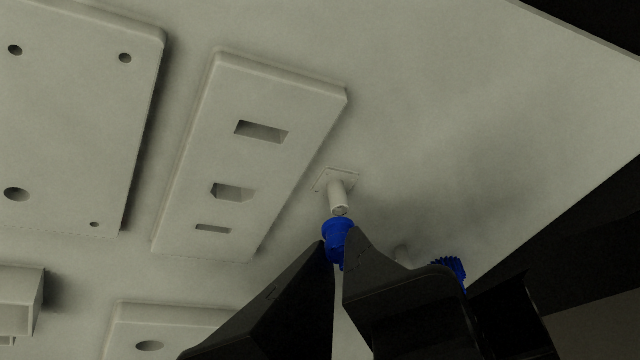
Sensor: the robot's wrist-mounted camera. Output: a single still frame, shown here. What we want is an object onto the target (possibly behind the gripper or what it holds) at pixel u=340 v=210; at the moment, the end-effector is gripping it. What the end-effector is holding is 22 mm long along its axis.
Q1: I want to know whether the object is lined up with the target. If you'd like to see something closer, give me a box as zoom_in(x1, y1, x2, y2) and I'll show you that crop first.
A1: zoom_in(290, 170, 410, 290)
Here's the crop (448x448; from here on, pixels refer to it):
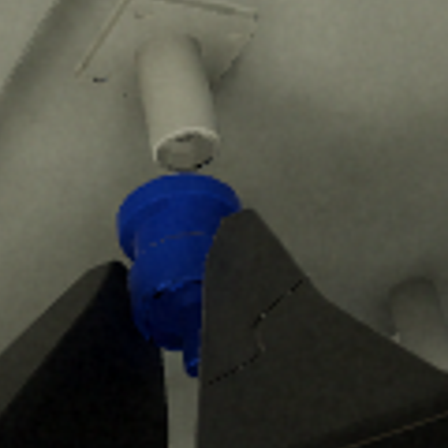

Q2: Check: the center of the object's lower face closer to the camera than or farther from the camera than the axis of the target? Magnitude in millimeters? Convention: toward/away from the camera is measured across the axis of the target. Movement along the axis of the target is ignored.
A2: 0.3 mm farther

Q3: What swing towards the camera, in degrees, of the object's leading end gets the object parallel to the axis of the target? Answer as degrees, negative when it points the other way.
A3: 7

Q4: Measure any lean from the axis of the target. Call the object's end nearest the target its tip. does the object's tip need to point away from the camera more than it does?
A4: no
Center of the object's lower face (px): (178, 213)
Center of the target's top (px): (187, 152)
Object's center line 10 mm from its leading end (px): (188, 281)
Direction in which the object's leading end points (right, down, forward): [-0.08, -0.68, 0.73]
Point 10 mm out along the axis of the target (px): (202, 221)
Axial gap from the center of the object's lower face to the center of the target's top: 8.1 mm
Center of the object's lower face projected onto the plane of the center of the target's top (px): (167, 157)
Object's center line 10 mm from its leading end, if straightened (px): (193, 287)
